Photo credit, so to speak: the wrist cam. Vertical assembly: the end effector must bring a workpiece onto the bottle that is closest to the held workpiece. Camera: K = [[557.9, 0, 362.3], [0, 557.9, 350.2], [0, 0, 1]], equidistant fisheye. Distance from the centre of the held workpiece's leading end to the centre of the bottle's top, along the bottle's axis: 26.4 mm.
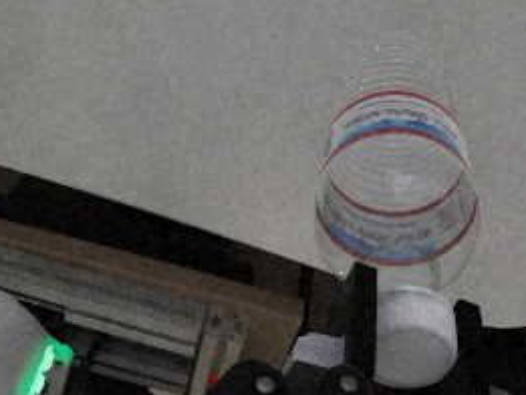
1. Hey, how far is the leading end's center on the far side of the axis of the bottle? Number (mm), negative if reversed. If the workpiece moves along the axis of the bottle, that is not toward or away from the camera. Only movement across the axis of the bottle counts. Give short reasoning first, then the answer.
Leading end at (405, 320), bottle at (396, 277)
Gap along the axis ≈ 26.4 mm
Pushed straight on, it lands at (404, 261)
Its miss has a component of 16.2 px nearer to the camera
Scale that way ≈ 2.28 px/mm
Offset = 16.2 / 2.28 = 7.1 mm
Answer: -7.1
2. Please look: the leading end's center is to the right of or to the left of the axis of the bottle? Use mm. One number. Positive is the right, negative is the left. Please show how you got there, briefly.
Leading end at (405, 320), bottle at (396, 277)
Gap along the axis ≈ 26.4 mm
Pushed straight on, it lands at (404, 261)
Its miss has a component of 7.4 px to the right
Scale that way ≈ 3.05 px/mm
Offset = 7.4 / 3.05 = 2.4 mm
Answer: 2.4
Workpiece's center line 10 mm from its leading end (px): (406, 346)
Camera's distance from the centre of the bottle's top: 18.6 cm
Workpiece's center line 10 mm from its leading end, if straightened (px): (406, 346)
